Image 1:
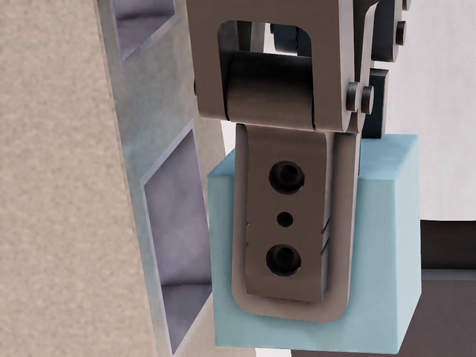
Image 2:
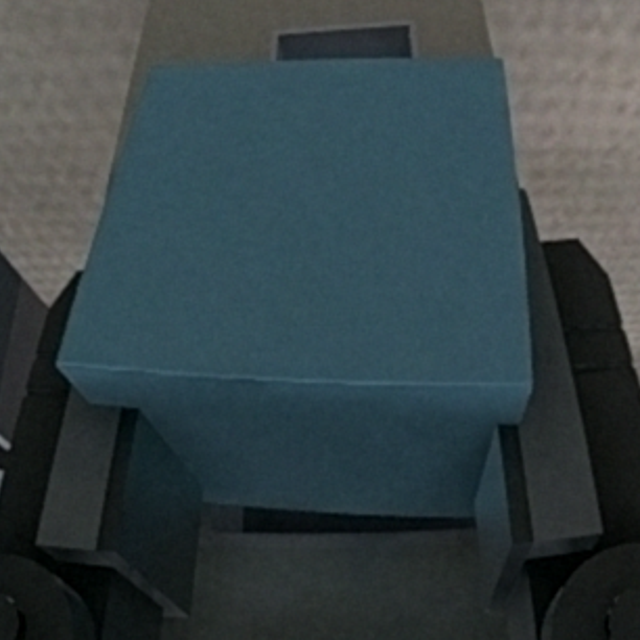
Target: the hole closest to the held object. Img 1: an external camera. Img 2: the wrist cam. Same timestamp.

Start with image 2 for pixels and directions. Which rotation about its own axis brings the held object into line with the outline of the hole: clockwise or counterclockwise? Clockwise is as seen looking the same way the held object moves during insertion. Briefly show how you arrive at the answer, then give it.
Across its leading end, its midline runs from [200, 371] to [487, 380]
Matched to the hole, that would run from [199, 380] to [487, 370]
So it's rolled about 4° clockwise
Answer: Counterclockwise

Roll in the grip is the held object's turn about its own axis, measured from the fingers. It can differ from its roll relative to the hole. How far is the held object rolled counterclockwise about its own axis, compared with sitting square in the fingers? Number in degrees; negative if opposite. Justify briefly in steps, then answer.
Across its leading end, its midline runs from [200, 371] to [487, 380]
Square in the fingers, that would run from [199, 382] to [487, 368]
So it's rolled about 5° clockwise
Answer: -5

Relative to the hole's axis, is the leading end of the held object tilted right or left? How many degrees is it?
1° left

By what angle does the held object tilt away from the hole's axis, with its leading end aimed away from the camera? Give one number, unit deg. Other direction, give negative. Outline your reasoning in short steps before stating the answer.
If it were straight, the held object would be seen about 21° from end-on
It's seen about 26° from end-on
Its tail end leans 26 - 21 = 5° farther from the camera, so its leading end points closer to the camera
Answer: -5
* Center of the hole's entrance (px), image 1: [183, 237]
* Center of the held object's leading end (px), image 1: [232, 235]
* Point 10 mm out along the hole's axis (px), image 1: [230, 235]
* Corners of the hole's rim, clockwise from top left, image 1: [192, 127], [217, 283], [172, 356], [143, 185]
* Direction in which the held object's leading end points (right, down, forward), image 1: [-0.97, -0.02, 0.23]
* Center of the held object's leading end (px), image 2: [341, 378]
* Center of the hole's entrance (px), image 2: [349, 404]
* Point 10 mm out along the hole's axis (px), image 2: [342, 379]
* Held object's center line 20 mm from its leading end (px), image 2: [324, 291]
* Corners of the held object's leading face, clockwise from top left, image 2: [223, 259], [484, 263], [488, 518], [176, 499]
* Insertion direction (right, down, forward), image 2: [0.13, 0.57, 0.81]
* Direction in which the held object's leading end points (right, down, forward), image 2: [0.13, 0.64, 0.76]
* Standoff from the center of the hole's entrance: 10.2 mm
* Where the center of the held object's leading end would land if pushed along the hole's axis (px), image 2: [347, 404]
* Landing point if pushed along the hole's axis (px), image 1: [183, 237]
